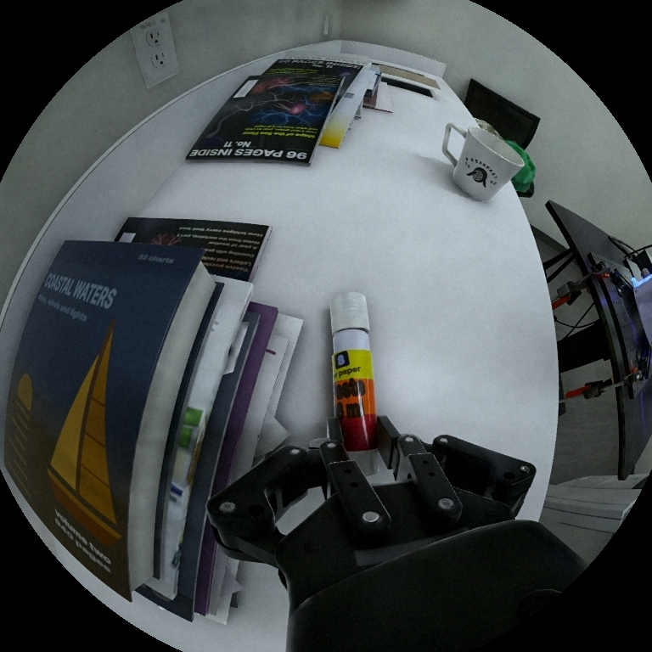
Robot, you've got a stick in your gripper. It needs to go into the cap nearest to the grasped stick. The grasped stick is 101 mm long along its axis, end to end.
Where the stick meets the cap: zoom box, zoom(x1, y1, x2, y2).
zoom(240, 270, 440, 470)
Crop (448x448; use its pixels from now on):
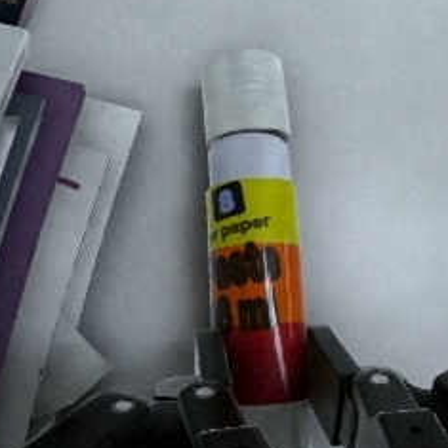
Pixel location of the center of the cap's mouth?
[248, 142]
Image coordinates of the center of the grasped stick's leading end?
[247, 145]
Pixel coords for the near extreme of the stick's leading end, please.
[246, 131]
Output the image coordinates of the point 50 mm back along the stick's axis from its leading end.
[257, 293]
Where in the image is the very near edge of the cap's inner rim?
[247, 129]
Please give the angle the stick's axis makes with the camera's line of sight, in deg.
70°
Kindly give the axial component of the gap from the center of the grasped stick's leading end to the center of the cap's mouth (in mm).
1.3 mm
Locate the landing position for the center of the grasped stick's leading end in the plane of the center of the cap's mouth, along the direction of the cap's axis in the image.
[247, 141]
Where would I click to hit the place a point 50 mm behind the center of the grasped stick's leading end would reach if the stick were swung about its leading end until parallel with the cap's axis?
[260, 294]
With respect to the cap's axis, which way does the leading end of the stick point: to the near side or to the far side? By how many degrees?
far side, 3°
